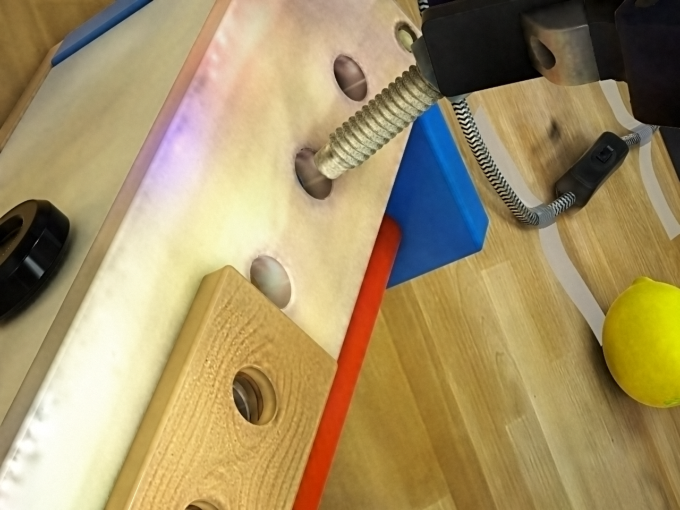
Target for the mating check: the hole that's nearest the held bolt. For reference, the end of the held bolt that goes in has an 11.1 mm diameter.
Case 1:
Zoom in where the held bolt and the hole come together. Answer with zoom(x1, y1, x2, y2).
zoom(250, 50, 450, 250)
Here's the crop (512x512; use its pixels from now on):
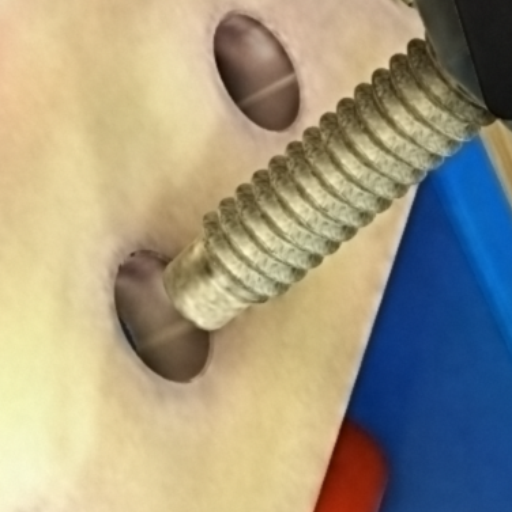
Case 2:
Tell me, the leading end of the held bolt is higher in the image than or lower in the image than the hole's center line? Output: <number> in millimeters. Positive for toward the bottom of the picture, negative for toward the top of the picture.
-0.4
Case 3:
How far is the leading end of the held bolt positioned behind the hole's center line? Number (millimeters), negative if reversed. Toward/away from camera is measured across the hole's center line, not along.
-0.6
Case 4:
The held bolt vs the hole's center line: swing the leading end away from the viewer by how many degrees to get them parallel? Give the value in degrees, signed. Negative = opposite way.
+9
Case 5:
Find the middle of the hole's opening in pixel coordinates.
(164, 316)
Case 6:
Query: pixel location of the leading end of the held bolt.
(189, 300)
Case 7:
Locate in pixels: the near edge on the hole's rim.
(126, 335)
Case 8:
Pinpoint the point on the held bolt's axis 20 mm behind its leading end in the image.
(325, 186)
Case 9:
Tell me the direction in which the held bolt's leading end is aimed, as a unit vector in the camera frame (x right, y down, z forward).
[-0.69, 0.54, 0.48]
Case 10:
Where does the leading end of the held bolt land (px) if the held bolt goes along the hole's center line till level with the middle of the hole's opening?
(159, 314)
